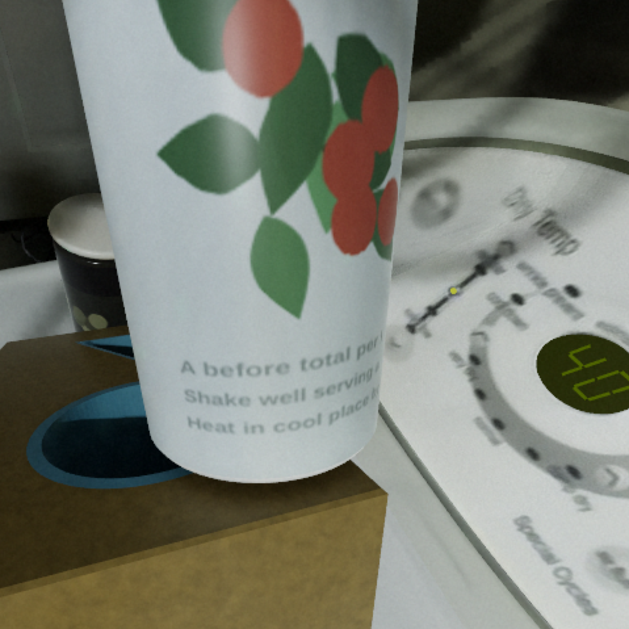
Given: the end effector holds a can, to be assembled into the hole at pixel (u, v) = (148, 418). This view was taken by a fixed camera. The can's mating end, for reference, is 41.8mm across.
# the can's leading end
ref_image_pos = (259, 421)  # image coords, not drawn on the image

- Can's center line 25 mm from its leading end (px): (254, 285)
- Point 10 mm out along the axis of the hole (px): (140, 374)
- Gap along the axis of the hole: 1.9 mm
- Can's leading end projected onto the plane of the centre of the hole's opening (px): (259, 430)
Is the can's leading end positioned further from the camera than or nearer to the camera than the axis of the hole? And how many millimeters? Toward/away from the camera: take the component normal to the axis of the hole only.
11.3 mm nearer
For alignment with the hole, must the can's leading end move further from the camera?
Yes
